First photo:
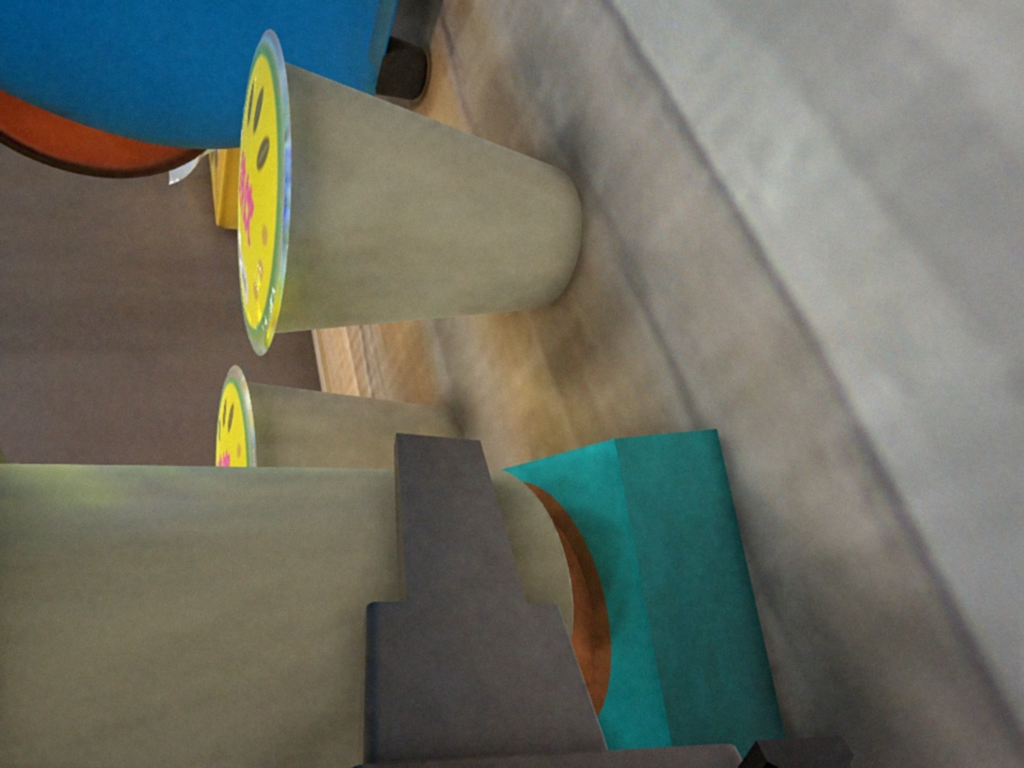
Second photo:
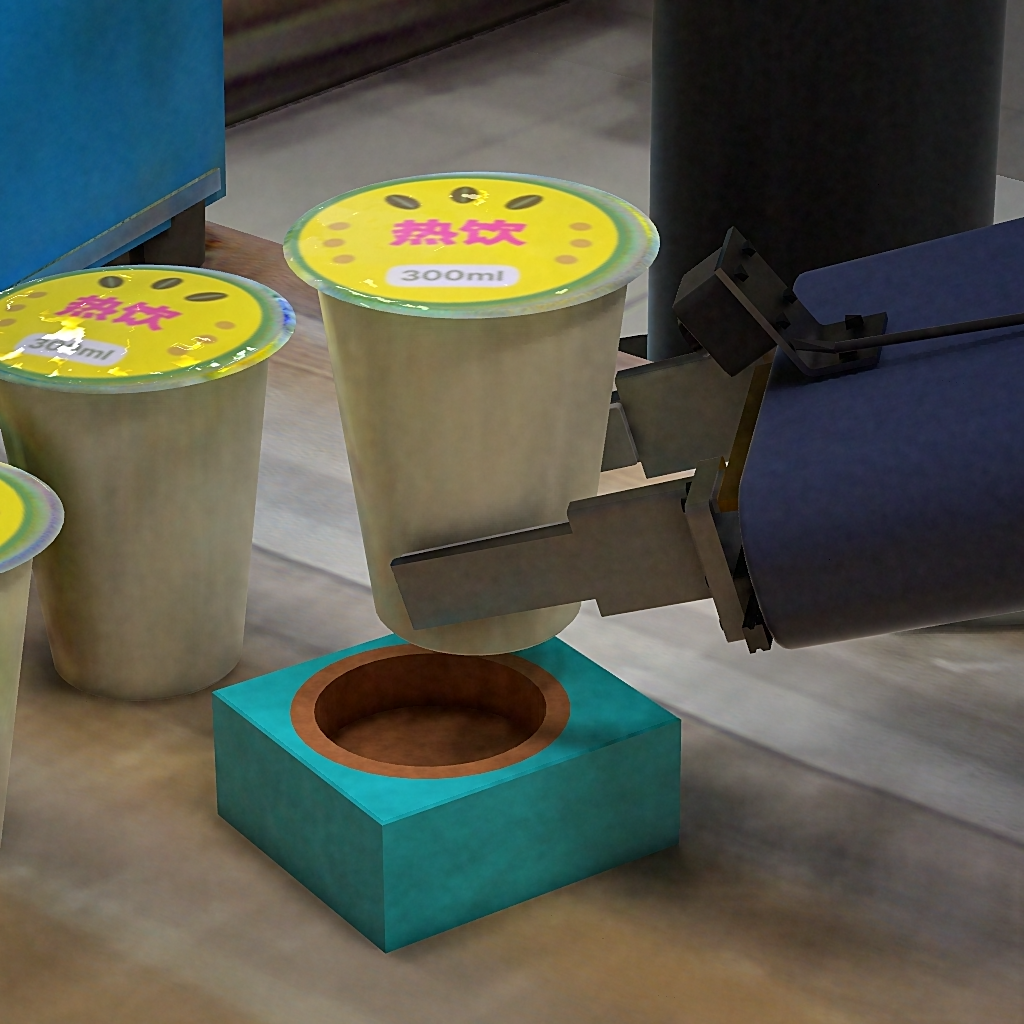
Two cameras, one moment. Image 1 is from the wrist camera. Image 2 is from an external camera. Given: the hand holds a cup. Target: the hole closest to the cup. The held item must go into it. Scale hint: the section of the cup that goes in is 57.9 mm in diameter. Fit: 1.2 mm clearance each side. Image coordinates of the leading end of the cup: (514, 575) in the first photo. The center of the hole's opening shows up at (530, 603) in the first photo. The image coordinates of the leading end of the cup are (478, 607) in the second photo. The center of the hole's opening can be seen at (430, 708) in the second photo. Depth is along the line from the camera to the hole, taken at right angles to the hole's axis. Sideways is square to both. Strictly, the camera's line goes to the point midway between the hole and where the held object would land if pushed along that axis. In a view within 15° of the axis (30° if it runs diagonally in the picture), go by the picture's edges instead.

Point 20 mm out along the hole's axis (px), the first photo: (471, 619)
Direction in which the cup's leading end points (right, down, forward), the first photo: [0.86, -0.05, 0.51]
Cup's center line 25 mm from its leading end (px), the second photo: (476, 523)
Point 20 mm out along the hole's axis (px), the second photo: (429, 640)
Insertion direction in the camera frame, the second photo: [0.01, 0.90, 0.44]
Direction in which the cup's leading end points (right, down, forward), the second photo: [0.01, 0.89, 0.46]
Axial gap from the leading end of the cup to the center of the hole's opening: 17.5 mm
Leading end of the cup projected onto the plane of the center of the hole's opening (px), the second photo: (478, 666)
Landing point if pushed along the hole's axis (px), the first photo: (568, 563)

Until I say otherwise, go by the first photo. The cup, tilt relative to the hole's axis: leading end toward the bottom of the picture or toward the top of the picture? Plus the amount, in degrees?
0.8° up

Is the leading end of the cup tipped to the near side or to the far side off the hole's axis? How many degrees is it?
1.1° to the near side

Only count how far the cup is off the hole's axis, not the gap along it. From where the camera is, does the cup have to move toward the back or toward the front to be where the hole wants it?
back

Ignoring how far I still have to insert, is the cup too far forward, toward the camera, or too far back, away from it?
It's too far forward.
